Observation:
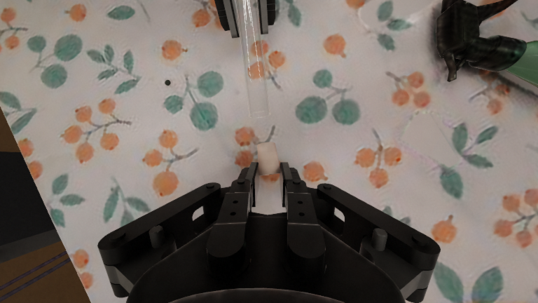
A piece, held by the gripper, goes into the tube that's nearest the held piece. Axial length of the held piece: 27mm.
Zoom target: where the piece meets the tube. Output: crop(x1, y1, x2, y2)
crop(220, 80, 320, 180)
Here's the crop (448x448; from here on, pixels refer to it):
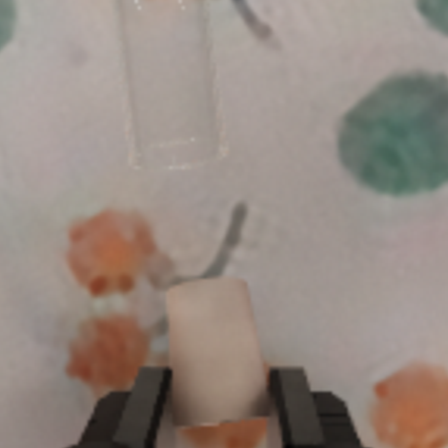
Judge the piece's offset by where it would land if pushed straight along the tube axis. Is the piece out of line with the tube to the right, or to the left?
right
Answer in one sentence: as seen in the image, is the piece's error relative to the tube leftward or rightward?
Its error is rightward.
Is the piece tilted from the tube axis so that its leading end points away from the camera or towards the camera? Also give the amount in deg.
5° away
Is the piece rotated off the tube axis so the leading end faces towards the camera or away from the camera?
away
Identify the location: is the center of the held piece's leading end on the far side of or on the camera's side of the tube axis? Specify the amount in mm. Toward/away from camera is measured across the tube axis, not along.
Hard to tell from this view: probably between 6 mm to the camera's side and 4 mm to the far side. A closer look or another angle would help.
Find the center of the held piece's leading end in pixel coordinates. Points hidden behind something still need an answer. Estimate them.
[206, 285]
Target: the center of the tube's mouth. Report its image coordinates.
[178, 158]
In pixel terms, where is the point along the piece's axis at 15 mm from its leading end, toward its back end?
[215, 361]
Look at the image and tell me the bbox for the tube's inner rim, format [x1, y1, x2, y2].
[135, 145, 221, 169]
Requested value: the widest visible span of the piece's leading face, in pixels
82
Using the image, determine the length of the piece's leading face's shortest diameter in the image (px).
15
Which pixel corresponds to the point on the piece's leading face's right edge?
[247, 280]
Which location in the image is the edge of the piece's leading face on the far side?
[207, 292]
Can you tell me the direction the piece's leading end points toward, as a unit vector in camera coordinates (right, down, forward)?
[-0.12, -0.98, 0.14]
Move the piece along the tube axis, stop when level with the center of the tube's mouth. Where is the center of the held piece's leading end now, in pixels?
[191, 156]
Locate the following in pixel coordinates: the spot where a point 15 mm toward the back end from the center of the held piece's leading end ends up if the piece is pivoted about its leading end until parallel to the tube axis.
[215, 361]
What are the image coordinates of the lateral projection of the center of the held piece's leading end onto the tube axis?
[194, 286]
